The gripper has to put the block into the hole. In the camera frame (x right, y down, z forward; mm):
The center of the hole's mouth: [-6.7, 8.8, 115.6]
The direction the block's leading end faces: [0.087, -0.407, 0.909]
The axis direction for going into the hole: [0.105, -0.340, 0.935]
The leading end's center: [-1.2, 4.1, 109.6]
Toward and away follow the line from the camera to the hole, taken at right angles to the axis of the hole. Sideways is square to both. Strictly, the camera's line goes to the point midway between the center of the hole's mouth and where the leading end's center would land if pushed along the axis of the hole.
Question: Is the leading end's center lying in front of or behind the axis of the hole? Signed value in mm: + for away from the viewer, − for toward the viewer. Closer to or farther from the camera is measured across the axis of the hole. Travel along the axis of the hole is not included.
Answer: -8.0
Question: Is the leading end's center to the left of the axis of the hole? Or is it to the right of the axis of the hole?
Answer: right
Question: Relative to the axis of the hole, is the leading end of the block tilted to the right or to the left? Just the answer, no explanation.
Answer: left
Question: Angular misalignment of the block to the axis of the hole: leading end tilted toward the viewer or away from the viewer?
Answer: toward
